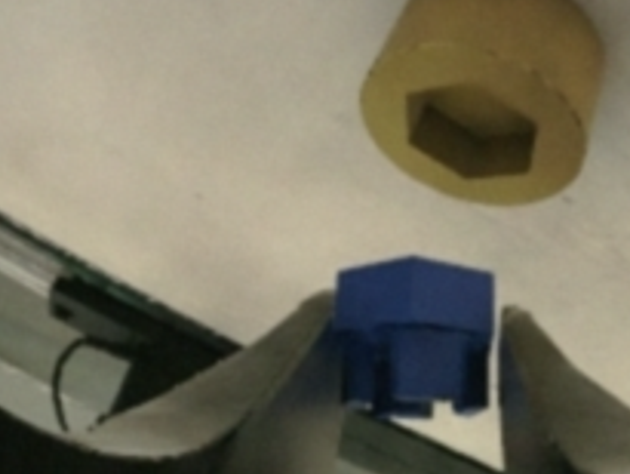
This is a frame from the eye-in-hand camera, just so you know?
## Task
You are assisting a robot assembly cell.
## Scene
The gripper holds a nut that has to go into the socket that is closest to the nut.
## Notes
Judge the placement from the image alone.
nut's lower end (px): (417, 285)
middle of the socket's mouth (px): (469, 134)
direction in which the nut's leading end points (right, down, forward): [0.01, -0.95, 0.31]
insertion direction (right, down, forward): [0.27, -0.84, 0.46]
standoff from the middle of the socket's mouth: 41.6 mm
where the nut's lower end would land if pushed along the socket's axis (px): (474, 129)
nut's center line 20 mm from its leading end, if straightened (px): (384, 378)
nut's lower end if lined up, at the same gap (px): (412, 289)
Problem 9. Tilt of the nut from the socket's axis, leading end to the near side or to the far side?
near side
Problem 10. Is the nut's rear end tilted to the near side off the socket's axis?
no
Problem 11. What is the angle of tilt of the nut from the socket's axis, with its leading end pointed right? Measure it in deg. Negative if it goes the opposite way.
-17
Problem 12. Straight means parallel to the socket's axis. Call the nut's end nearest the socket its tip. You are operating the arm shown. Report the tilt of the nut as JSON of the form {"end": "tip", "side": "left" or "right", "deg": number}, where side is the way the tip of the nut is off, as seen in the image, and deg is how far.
{"end": "tip", "side": "left", "deg": 17}
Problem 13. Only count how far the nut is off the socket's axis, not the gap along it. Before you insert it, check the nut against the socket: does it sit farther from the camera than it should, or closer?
Closer
